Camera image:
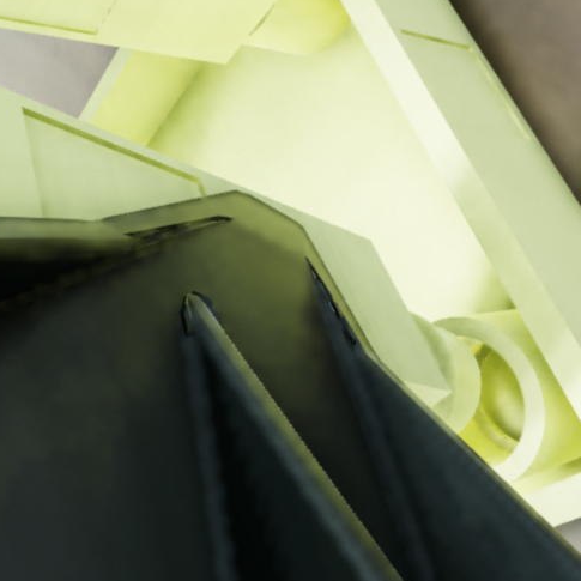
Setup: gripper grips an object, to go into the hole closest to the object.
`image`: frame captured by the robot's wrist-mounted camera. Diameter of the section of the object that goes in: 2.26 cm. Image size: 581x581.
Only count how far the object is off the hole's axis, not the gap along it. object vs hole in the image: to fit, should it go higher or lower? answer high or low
low

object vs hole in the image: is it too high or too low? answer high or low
high

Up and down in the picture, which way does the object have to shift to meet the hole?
Down

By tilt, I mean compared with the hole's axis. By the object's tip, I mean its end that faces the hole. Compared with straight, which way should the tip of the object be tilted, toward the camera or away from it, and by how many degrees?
Toward the camera, 6°

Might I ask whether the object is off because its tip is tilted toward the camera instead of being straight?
No

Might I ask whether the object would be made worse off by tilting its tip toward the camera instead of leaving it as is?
No

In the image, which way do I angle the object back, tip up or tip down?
Tip up

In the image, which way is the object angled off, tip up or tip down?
Tip down

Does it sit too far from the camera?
Yes.
